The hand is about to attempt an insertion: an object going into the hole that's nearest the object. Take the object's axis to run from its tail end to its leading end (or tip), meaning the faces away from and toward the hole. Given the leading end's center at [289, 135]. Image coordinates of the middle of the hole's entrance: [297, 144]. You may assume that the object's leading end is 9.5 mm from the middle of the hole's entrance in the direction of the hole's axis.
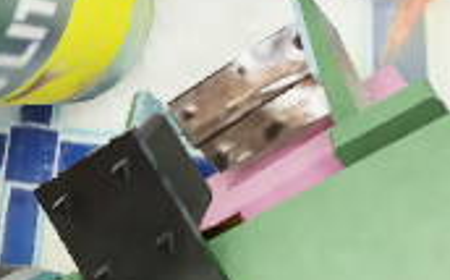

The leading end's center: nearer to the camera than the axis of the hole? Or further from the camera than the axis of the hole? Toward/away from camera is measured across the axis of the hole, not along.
Nearer
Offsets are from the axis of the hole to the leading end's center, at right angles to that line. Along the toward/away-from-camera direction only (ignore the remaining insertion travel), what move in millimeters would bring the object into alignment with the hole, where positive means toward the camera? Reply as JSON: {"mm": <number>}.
{"mm": -7.7}
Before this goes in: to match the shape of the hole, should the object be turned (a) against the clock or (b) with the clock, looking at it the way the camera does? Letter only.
a
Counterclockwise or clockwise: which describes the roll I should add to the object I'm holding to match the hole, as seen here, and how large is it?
Counterclockwise, 4°.
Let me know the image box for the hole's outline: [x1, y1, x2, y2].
[226, 99, 372, 188]
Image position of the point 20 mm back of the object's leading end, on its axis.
[261, 96]
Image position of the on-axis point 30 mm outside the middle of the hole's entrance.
[256, 90]
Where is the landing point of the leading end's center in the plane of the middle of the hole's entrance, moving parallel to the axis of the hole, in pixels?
[303, 152]
